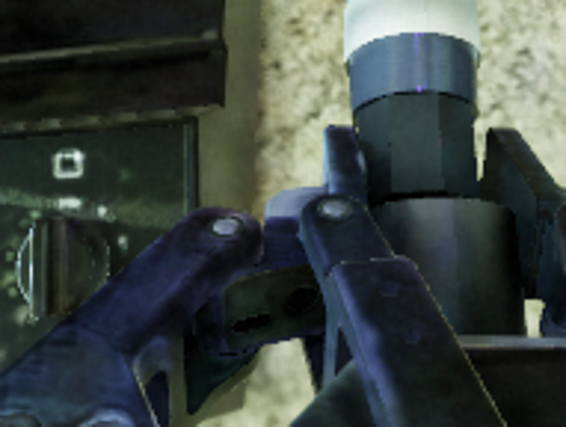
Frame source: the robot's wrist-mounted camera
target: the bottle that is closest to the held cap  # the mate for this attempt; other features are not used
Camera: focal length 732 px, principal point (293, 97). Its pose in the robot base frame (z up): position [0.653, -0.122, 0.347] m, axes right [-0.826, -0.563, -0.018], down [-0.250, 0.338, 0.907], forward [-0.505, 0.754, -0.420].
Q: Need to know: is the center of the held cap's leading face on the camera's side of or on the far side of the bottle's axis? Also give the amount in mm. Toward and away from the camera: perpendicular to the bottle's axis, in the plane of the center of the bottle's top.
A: Hard to tell from this view: probably between 5 mm to the camera's side and 4 mm to the far side. A closer look or another angle would help.

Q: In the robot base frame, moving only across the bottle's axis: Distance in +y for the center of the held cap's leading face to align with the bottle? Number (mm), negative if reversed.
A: 5

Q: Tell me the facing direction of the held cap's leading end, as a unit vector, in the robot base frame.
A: [0.00, 0.00, -1.00]

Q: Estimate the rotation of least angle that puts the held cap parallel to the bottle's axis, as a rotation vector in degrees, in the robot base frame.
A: [0, 0, 0]

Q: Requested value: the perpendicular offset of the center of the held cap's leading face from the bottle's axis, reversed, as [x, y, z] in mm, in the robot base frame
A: [-0.2, 4.6, 0.0]
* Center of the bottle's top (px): (419, 208)
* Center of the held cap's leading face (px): (434, 219)
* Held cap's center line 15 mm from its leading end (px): (439, 293)
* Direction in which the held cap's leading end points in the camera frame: [0.02, -0.91, 0.42]
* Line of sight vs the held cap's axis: 75 degrees
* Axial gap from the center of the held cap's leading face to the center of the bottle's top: 4 mm
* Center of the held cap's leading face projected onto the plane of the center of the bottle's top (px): (433, 203)
